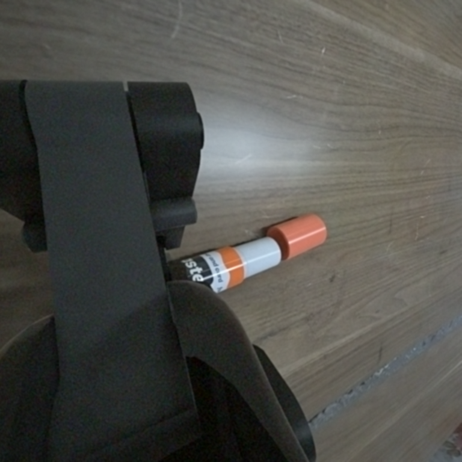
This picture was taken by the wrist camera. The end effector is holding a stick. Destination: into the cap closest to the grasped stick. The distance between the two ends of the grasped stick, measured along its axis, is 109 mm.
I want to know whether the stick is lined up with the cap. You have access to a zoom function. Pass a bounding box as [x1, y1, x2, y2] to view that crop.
[160, 190, 320, 350]
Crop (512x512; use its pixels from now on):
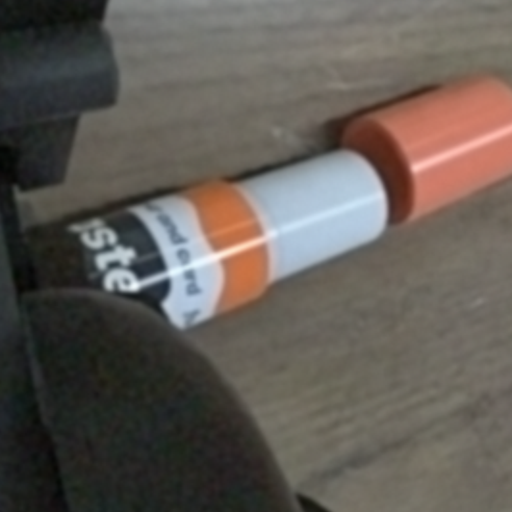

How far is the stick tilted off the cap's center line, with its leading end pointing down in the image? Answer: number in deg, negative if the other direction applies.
2.0

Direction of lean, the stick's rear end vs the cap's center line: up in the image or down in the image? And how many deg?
up, 2.0 degrees

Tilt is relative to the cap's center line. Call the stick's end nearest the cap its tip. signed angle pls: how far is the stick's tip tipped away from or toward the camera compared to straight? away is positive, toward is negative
+7.3°

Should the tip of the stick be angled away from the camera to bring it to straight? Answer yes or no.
no
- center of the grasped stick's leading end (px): x=353, y=195
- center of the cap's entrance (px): x=375, y=172
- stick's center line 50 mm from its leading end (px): x=152, y=269
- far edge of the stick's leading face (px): x=327, y=205
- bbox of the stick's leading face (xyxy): [322, 150, 387, 241]
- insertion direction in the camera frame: [0.86, -0.29, 0.41]
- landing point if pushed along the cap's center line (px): x=374, y=186
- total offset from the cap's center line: 4 mm
